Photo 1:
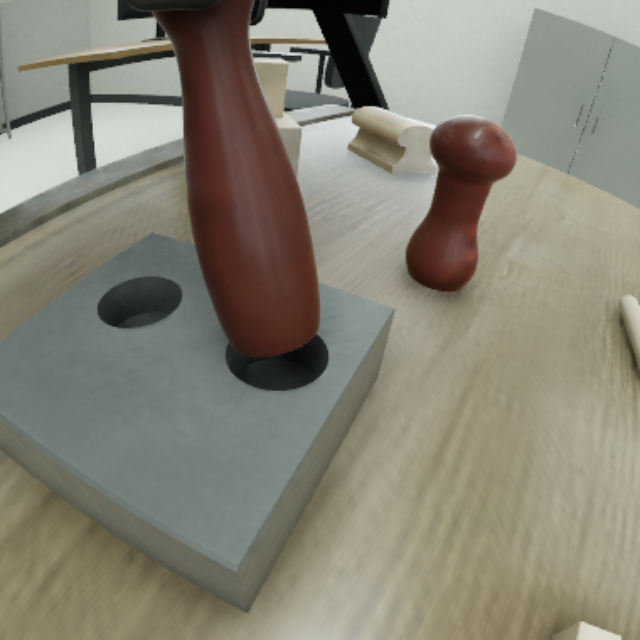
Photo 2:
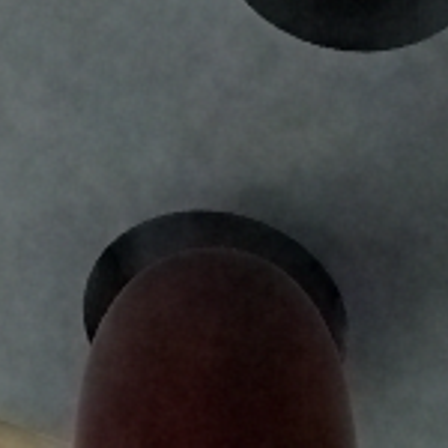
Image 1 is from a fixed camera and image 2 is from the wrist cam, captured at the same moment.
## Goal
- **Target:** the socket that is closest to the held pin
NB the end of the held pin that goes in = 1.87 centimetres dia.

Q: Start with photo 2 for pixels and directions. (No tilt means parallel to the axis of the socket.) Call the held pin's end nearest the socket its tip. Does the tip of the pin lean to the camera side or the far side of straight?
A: It leans to the far side, by 18°.
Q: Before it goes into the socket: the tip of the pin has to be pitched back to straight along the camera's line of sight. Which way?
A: Toward the lens
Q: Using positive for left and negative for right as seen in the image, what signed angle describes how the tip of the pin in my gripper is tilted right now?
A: 5°
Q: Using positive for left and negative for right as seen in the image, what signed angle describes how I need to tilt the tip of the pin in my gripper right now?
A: -5°
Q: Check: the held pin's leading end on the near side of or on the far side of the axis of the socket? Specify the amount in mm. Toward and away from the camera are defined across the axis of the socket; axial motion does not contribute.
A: 0.5 mm to the near side
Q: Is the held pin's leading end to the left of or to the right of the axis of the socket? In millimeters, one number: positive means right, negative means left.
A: +0.3
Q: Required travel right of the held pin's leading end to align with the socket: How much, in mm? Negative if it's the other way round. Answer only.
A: -0.3
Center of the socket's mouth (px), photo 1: (277, 352)
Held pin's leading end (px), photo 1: (275, 334)
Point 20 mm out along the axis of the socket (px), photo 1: (281, 259)
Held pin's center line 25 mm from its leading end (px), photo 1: (244, 200)
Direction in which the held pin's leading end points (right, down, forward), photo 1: [0.12, 0.78, 0.62]
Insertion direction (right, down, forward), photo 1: [-0.15, 0.66, 0.73]
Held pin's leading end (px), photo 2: (212, 356)
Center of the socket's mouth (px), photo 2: (214, 322)
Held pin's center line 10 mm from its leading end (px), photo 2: (214, 420)
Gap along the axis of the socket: 4.1 mm
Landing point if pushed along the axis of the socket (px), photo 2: (219, 317)
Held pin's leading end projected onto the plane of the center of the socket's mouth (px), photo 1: (275, 351)
